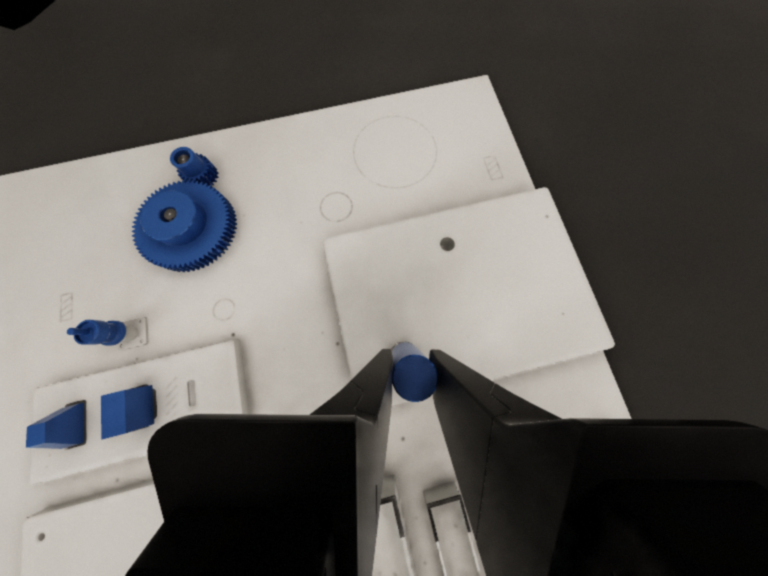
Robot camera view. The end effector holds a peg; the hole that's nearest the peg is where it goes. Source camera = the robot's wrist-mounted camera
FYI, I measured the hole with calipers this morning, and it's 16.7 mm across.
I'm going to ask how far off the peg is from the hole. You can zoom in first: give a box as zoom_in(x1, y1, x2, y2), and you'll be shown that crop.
zoom_in(350, 310, 450, 410)
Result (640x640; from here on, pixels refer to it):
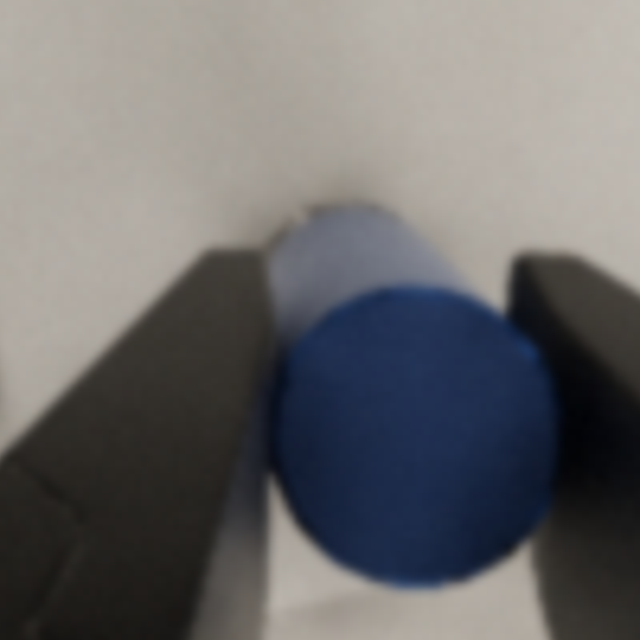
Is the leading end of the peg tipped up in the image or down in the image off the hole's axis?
Up
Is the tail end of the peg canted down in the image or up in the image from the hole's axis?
Down
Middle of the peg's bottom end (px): x=354, y=302
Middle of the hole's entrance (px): x=348, y=297
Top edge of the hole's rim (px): x=346, y=199
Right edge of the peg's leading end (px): x=450, y=303
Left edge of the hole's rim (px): x=252, y=297
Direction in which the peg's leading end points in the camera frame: [0.02, 0.12, 0.99]
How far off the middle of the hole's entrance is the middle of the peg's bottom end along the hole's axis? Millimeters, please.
Hard to tell from nearly end-on: probably 0 to 14 mm. A look from the side would help.
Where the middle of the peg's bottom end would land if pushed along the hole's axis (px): x=348, y=298
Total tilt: 5°
